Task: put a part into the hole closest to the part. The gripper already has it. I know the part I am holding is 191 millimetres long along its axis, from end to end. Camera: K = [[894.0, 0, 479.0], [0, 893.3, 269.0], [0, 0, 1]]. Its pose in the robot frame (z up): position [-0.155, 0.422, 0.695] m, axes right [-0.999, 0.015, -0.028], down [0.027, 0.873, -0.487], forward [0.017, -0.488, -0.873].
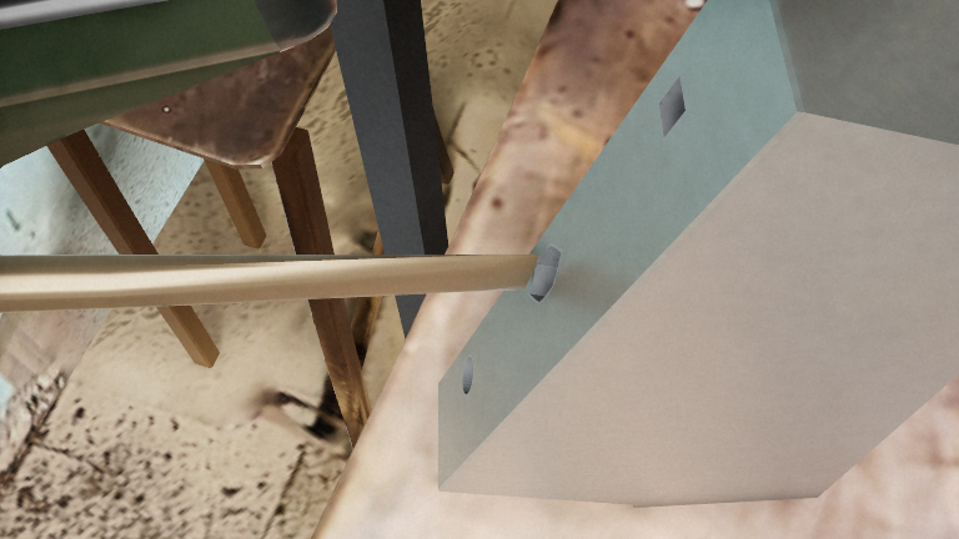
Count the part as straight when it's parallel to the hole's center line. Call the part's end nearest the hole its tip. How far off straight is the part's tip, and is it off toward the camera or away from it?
4°, toward the camera
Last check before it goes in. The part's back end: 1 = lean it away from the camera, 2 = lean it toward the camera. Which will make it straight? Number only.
2
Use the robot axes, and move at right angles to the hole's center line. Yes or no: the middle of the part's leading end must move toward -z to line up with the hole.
Yes
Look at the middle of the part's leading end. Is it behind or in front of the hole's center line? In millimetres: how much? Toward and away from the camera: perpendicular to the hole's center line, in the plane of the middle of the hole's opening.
In front, 1.9 mm
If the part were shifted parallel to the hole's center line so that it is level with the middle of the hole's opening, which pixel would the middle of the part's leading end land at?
(548, 274)
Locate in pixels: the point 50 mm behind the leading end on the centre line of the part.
(240, 278)
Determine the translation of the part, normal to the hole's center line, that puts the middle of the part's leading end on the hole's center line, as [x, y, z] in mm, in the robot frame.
[0.5, -1.0, -1.5]
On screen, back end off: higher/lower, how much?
Lower, 9°
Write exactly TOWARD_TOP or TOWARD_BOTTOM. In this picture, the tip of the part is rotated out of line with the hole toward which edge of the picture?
TOWARD_TOP
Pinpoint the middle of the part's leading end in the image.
(531, 272)
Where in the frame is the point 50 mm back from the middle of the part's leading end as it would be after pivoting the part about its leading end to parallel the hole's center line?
(242, 231)
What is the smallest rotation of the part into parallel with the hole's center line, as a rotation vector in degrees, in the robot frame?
[2, -8, -5]
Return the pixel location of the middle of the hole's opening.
(544, 274)
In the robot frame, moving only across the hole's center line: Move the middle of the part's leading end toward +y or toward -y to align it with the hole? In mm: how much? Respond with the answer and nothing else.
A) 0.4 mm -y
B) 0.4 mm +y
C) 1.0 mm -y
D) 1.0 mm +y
C
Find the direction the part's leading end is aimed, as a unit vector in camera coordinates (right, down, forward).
[0.98, -0.02, 0.20]
